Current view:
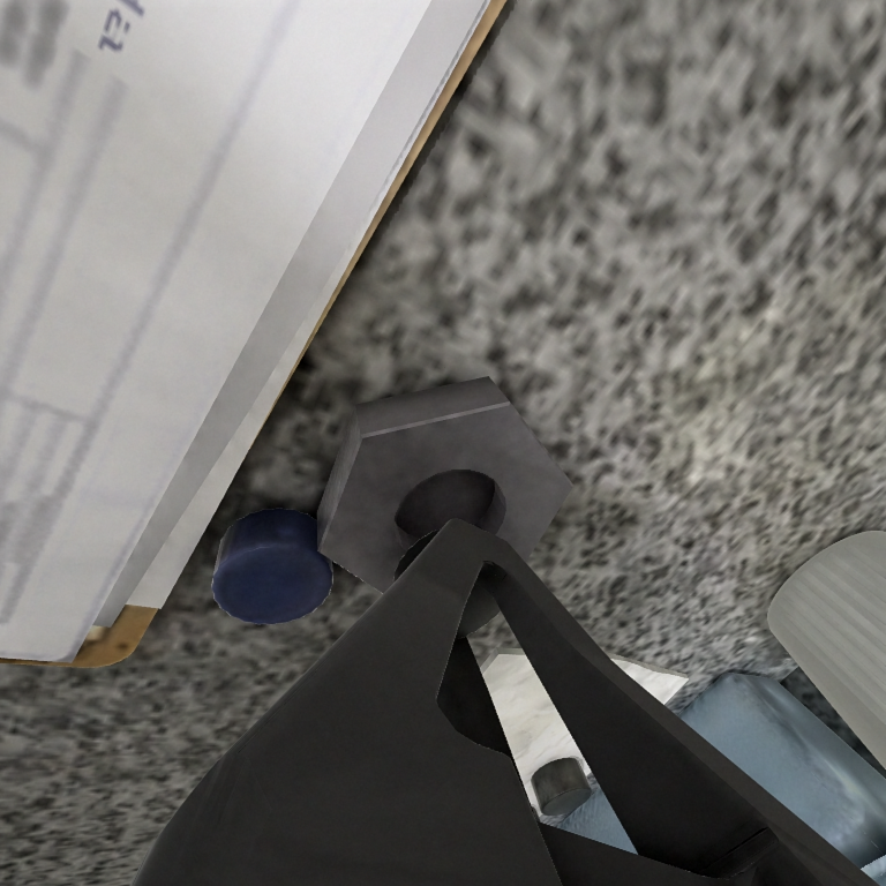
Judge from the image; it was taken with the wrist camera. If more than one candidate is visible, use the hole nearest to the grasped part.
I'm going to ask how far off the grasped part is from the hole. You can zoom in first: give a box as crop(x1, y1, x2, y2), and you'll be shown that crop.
crop(310, 400, 590, 680)
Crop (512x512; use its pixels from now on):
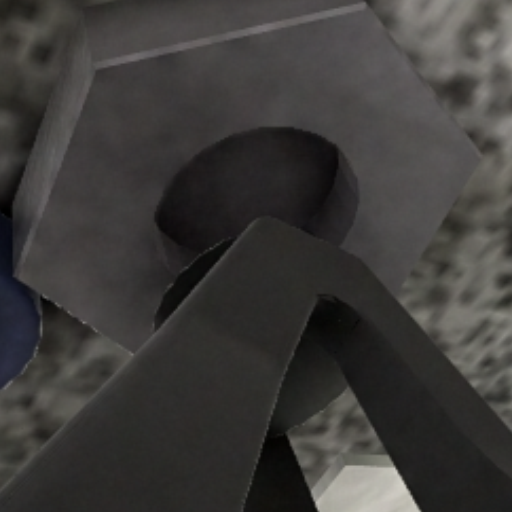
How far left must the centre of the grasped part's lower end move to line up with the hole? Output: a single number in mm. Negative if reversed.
-5.4
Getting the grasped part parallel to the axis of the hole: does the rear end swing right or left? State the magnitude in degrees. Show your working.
Leading end at (241, 295)
10 mm back along its center line: (277, 359)
If it were straight, that would be at (261, 357)
The difference has a component of 14.1 px right
At about 8.58 px/mm, that's 14.1 / 8.58 = 1.6 mm
Its rear end leans asin(1.6 / 10) = 9° that way, so its leading end points left
=> left, 9°
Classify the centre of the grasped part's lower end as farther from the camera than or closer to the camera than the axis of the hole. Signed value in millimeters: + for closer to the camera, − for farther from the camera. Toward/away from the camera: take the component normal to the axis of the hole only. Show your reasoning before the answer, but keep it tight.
Leading end at (241, 295), hole at (258, 216)
Gap along the axis ≈ 3.6 mm
Pushed straight in, it lands at (235, 275)
Its miss has a component of 46.5 px farther from the camera
Scale that way ≈ 5.68 px/mm
Offset = 46.5 / 5.68 = 8.2 mm
=> -8.2
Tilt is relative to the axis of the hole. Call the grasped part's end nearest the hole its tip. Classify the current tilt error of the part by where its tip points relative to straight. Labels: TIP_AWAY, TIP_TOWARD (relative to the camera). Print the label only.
TIP_TOWARD
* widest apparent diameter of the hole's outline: 213 px
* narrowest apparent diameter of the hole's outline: 160 px
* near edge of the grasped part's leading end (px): (221, 236)
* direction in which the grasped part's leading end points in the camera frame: [-0.42, -0.57, 0.71]
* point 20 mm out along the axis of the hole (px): (307, 340)
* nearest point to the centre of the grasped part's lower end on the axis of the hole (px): (266, 235)
